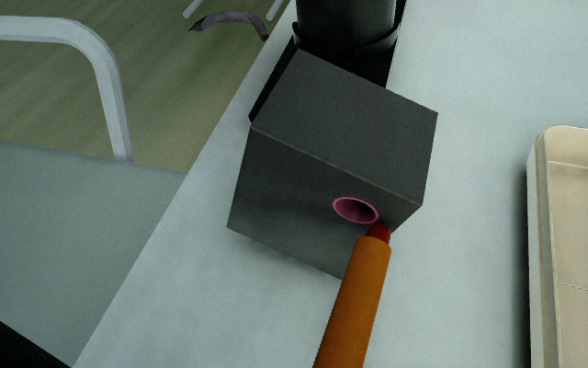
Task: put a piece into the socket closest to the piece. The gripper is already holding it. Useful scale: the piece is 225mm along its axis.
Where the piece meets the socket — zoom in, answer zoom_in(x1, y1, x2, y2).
zoom_in(300, 188, 480, 368)
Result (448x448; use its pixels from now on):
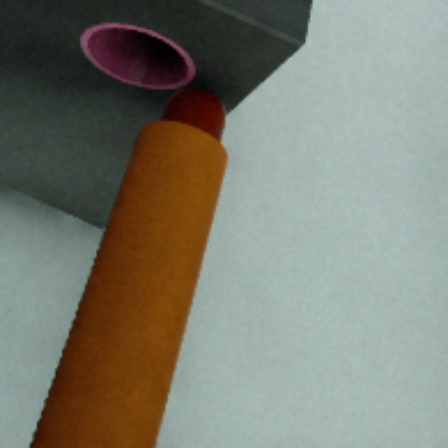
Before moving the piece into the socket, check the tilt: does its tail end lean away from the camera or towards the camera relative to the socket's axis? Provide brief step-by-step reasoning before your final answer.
If it were straight, the piece would be seen about 56° from end-on
It's seen about 48° from end-on
Its tail end leans 56 - 48 = 8° towards the camera, so its leading end points away from the camera
=> Towards
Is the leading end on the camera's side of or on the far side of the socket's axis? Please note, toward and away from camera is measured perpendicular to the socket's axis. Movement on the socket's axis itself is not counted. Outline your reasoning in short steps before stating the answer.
Leading end at [200, 100], socket at [137, 57]
Gap along the axis ≈ 1.1 mm
Pushed straight in, it lands at [201, 93]
Its miss has a component of 16.9 px away from the camera
Scale that way ≈ 4.8 px/mm
Offset = 16.9 / 4.8 = 3.5 mm
=> Far side
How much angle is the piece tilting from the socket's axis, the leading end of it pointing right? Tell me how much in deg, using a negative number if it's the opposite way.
3
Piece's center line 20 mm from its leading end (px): [157, 236]
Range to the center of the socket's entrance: 11.3 cm
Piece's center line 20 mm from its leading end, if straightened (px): [162, 251]
